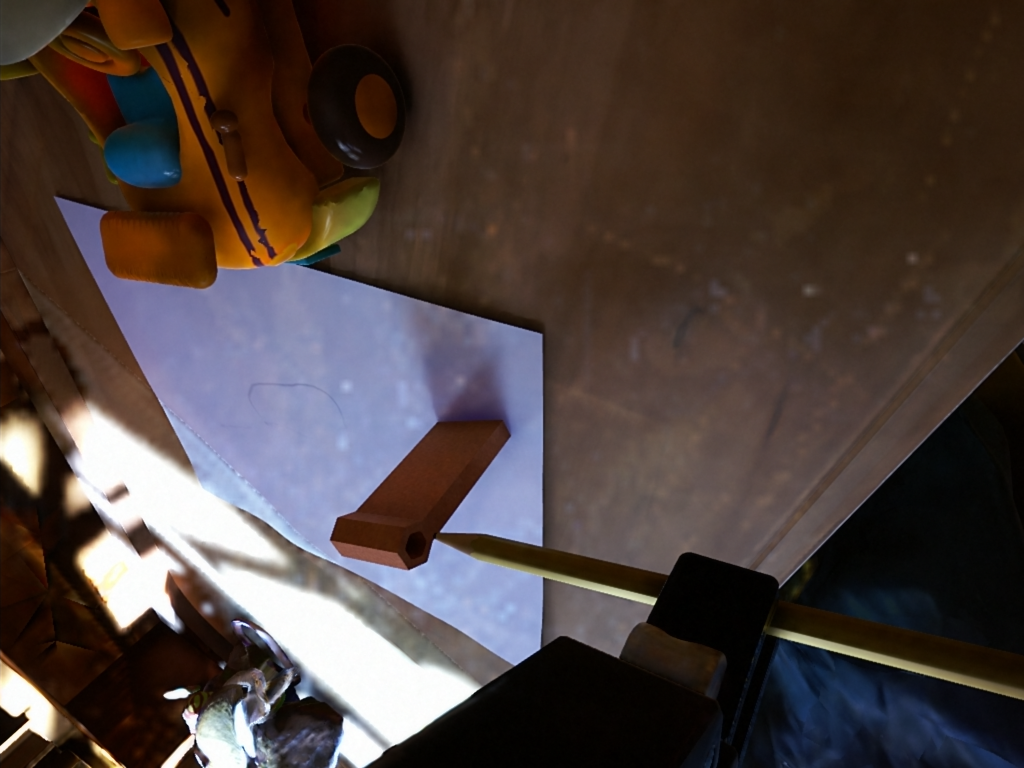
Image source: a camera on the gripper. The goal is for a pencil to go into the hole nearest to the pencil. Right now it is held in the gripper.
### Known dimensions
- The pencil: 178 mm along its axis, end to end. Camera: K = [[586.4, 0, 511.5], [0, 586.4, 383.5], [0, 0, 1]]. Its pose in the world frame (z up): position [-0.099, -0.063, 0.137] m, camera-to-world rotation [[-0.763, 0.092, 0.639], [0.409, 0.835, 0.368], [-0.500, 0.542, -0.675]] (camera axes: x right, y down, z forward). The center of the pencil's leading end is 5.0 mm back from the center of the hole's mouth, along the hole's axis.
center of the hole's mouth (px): (416, 545)
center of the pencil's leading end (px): (433, 535)
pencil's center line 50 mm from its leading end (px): (587, 572)
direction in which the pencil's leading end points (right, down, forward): [-0.86, -0.06, 0.51]
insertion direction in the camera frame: [-0.78, 0.05, 0.62]
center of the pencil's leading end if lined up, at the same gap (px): (427, 547)
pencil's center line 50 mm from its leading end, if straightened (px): (574, 557)
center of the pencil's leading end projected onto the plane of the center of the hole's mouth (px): (422, 533)
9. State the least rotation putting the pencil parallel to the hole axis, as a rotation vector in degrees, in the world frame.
[0, 3, 9]
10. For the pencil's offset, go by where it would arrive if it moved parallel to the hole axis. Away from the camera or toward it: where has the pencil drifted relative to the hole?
Away from it
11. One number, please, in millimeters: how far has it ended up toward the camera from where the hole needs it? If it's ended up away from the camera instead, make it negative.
-1.8 mm
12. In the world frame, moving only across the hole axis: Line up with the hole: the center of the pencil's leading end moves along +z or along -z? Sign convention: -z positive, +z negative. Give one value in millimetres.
-3.9
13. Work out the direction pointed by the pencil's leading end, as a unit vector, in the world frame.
[0.98, -0.21, 0.05]
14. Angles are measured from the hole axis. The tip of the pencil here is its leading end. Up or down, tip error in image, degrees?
Up 3.5°
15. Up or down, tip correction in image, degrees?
Down 3.5°
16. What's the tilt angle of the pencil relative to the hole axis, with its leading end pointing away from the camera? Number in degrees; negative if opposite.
-9.1
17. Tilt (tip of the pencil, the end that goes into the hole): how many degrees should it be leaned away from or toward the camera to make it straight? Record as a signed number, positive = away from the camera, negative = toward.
9.1°
